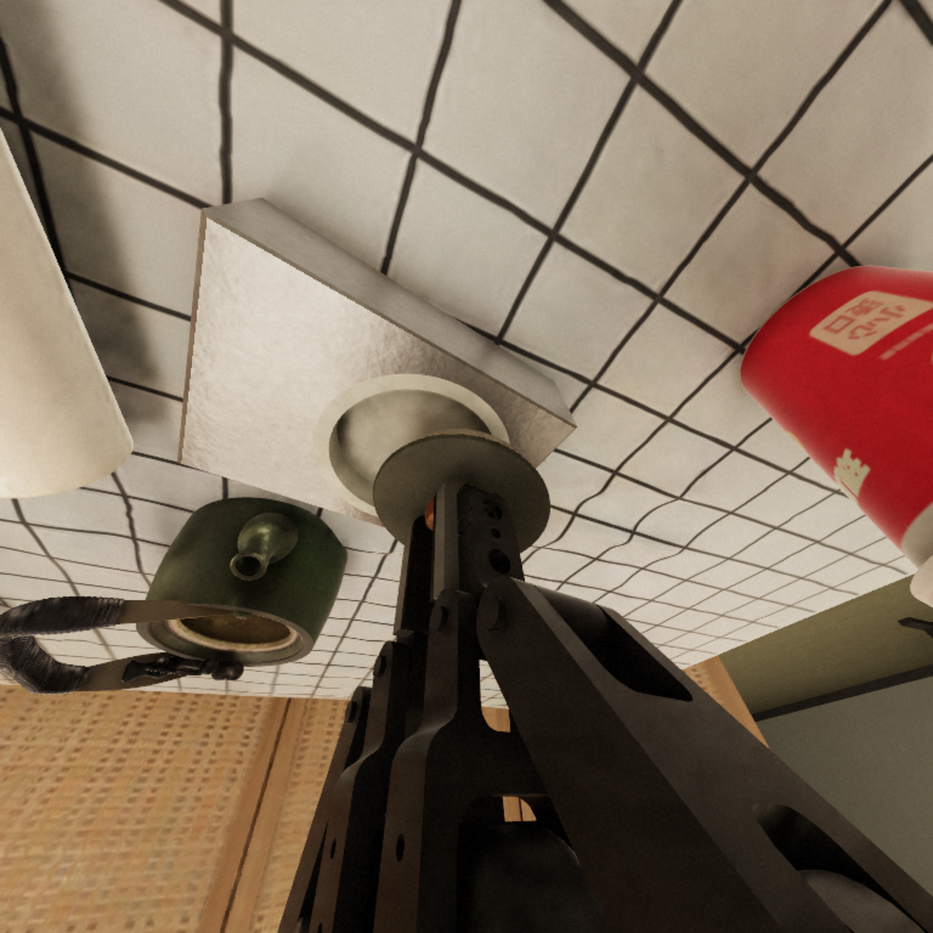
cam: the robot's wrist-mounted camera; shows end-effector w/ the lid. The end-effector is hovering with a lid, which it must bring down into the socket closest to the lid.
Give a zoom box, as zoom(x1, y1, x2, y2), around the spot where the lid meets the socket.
zoom(320, 220, 710, 610)
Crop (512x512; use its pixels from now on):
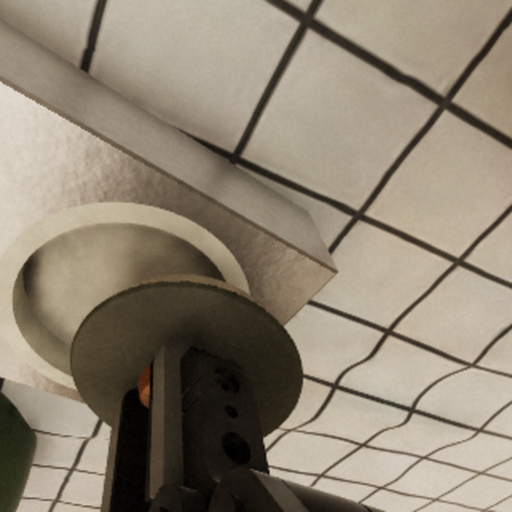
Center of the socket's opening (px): x=125, y=318
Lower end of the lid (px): x=189, y=351
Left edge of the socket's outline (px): x=14, y=317
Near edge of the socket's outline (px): x=120, y=222
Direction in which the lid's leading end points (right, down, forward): [0.10, -0.61, 0.79]
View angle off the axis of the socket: 41.7 deg
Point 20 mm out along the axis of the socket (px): x=120, y=371
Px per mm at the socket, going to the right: 3.5
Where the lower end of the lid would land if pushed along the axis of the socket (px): x=187, y=330
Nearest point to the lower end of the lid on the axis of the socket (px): x=123, y=339

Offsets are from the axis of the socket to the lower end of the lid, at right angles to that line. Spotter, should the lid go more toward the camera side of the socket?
Yes

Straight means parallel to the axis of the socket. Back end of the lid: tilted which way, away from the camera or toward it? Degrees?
Toward the camera, 4.0°

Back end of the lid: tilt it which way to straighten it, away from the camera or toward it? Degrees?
Away from the camera, 4.0°

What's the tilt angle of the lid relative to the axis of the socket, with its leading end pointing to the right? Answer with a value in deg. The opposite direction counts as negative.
9.0
